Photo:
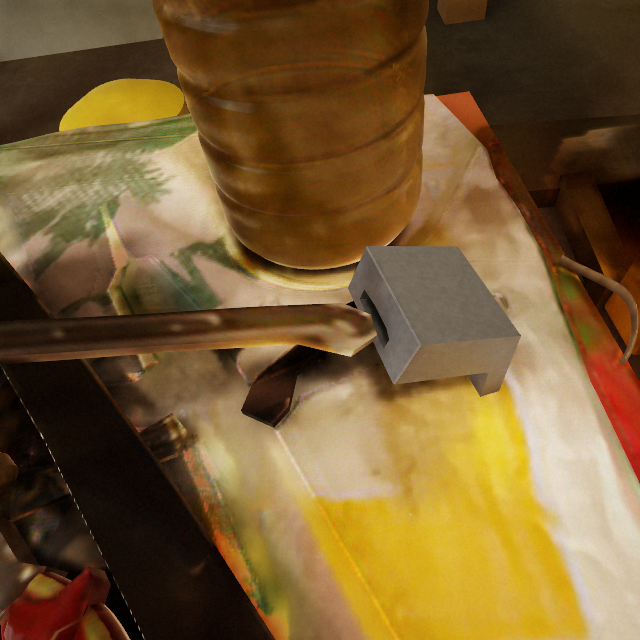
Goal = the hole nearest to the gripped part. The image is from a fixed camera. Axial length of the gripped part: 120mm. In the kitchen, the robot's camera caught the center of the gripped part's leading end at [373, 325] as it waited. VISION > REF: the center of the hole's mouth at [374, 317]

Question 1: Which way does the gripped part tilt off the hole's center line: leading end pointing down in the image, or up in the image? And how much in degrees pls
0°

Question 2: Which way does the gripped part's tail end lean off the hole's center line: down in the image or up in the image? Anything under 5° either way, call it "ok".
ok

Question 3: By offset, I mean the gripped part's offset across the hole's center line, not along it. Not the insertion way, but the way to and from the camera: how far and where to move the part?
1.3 mm farther from the camera

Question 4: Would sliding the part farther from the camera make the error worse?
No

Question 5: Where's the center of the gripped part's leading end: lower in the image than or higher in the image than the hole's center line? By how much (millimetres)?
Lower, 2.5 mm

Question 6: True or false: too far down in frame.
True
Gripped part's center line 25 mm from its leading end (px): [291, 332]
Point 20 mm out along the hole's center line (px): [310, 321]
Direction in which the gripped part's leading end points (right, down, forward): [0.91, -0.06, 0.41]
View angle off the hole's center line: 60°
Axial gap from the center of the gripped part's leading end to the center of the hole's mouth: 1.2 mm
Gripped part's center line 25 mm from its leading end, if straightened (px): [291, 331]
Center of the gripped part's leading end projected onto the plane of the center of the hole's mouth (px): [377, 325]
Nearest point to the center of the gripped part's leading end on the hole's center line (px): [370, 317]
